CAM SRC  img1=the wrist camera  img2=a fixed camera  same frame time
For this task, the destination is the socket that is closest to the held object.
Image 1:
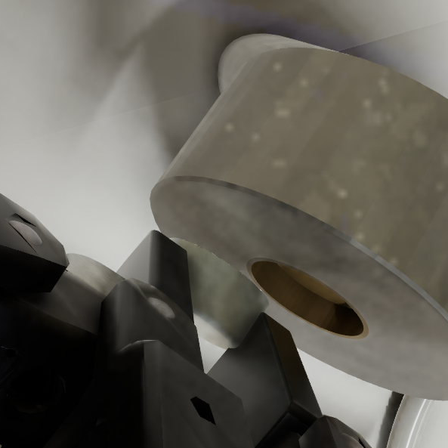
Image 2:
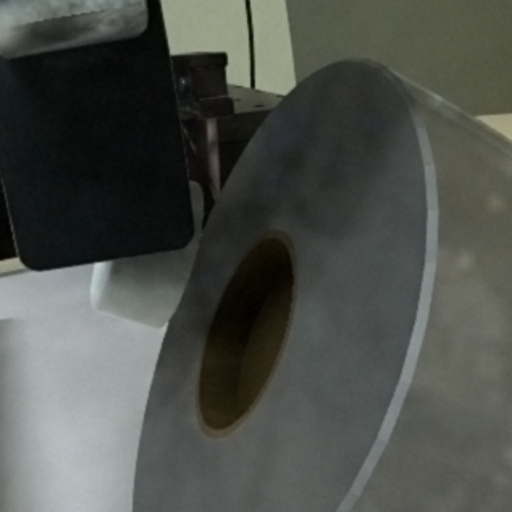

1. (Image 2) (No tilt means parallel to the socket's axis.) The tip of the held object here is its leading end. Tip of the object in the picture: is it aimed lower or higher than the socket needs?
higher
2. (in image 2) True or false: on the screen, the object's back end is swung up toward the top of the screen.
False
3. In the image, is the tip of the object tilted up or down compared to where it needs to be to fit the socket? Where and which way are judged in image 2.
up
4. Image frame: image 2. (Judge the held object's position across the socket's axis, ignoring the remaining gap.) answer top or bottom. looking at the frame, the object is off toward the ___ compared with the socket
top
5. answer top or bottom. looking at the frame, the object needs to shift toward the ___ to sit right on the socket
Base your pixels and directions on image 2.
bottom
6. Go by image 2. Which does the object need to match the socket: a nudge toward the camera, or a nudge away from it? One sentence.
It needs a nudge toward the camera.
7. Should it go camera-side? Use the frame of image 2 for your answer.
Yes.
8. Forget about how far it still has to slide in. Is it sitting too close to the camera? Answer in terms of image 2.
No
